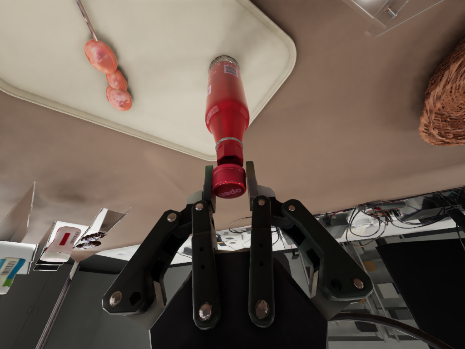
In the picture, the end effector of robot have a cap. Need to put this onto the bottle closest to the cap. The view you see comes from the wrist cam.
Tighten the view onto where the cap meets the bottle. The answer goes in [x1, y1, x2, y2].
[180, 100, 280, 200]
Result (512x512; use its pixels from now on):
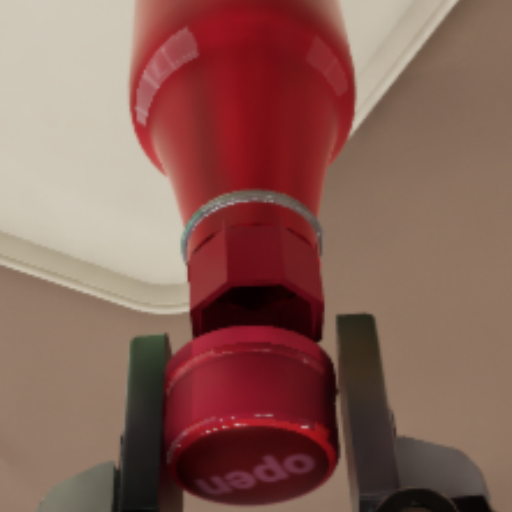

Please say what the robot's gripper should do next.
Move the cap 2 mm right and 6 mm to the near side. Then guide it straight on.
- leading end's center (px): (249, 380)
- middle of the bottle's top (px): (257, 325)
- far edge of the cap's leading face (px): (253, 428)
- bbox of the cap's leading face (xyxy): [164, 325, 335, 428]
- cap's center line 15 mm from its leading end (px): (252, 456)
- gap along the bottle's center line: 7 mm
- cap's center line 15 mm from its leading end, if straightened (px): (254, 456)
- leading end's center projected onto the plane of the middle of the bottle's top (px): (248, 348)
